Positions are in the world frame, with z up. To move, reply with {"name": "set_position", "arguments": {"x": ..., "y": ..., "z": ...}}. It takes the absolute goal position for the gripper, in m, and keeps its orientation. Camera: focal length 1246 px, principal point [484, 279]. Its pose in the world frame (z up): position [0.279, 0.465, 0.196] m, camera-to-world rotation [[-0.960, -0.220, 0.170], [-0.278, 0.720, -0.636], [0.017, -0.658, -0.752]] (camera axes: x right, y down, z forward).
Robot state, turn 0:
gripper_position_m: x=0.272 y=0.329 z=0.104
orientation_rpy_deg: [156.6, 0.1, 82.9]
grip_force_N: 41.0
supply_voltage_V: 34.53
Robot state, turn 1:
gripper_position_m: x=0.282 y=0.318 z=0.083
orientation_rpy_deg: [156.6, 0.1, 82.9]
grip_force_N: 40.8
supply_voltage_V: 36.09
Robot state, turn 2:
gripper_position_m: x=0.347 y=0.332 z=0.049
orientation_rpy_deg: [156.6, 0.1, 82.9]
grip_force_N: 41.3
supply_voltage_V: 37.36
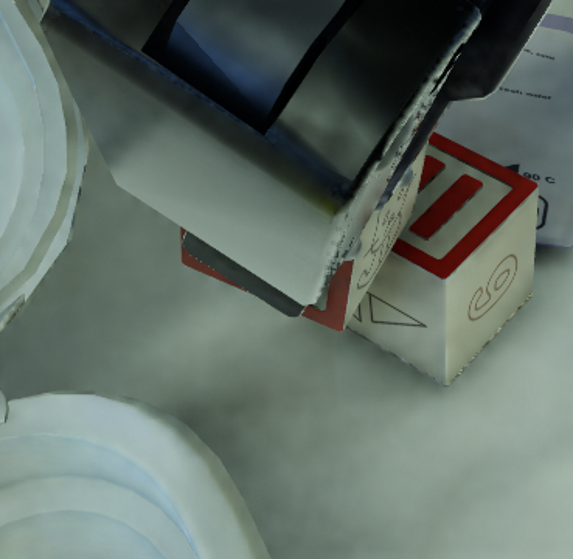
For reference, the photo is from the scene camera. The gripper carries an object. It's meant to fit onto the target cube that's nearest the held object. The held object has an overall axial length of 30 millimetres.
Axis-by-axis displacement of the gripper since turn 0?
x=0.075 y=0.003 z=-0.055
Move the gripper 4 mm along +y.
{"name": "set_position", "arguments": {"x": 0.347, "y": 0.336, "z": 0.049}}
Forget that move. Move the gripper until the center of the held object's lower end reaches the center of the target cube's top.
{"name": "set_position", "arguments": {"x": 0.330, "y": 0.313, "z": 0.046}}
